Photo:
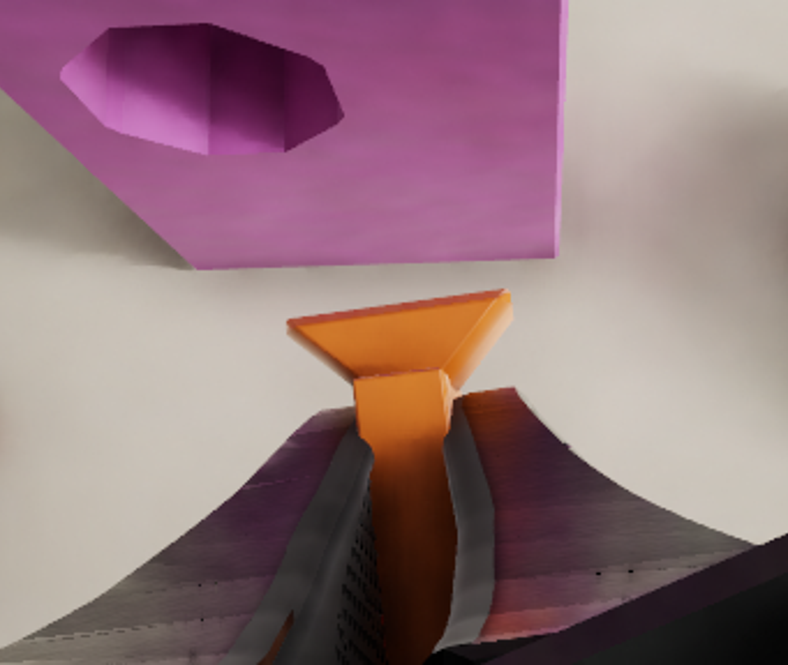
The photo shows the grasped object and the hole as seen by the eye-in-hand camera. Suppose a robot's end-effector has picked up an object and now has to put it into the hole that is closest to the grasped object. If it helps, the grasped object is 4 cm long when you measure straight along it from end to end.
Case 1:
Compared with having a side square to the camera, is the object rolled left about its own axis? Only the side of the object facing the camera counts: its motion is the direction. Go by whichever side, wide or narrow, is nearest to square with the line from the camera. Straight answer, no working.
Yes
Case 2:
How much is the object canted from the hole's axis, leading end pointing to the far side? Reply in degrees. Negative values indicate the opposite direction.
-4
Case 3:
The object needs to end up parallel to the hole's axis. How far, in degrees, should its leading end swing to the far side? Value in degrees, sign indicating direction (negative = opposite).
+4
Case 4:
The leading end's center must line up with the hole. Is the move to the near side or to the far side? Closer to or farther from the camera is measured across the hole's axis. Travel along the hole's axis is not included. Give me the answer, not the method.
Far side
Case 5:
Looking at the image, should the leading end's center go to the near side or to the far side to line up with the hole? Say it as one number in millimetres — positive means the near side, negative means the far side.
-2.0
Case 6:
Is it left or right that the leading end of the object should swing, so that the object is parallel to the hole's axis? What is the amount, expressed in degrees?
Right, 7 deg
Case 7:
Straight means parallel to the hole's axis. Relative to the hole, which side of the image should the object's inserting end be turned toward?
Right
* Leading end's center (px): (402, 311)
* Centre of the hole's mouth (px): (208, 97)
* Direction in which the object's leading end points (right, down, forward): [-0.13, -0.99, 0.11]
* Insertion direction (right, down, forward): [-0.01, -0.98, 0.19]
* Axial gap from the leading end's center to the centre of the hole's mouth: 19.8 mm
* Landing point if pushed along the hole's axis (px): (400, 93)
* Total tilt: 8 deg
